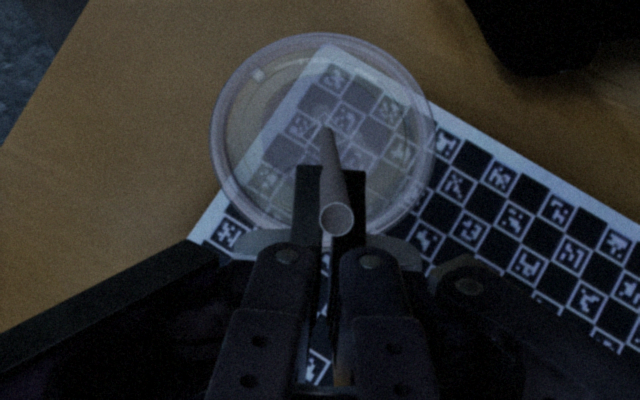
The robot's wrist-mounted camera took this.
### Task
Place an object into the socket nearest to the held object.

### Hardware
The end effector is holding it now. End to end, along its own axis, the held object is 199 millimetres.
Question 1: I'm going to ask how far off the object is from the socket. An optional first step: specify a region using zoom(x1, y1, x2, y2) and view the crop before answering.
zoom(270, 70, 390, 190)
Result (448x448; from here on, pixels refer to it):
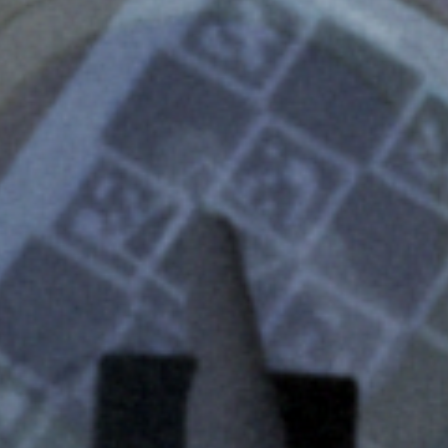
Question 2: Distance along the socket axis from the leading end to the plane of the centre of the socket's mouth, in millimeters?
1.2 mm
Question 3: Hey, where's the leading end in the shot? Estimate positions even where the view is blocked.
[211, 235]
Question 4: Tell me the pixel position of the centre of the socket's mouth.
[210, 231]
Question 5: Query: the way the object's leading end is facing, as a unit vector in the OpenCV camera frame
[0.00, -0.16, 0.99]
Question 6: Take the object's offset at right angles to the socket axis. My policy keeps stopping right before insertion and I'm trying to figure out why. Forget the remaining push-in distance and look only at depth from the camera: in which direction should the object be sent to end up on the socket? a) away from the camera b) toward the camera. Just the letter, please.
a
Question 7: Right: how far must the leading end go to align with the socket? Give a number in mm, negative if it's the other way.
-0.2
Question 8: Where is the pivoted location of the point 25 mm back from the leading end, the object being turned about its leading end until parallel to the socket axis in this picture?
[222, 157]
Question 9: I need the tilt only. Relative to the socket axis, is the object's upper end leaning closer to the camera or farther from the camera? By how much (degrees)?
24° closer
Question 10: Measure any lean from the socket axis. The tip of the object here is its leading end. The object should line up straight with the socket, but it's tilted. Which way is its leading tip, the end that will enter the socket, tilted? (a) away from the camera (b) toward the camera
a
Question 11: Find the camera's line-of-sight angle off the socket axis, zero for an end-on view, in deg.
20
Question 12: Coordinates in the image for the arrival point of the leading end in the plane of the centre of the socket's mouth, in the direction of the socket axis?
[210, 239]
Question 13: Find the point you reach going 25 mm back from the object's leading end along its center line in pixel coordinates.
[213, 253]
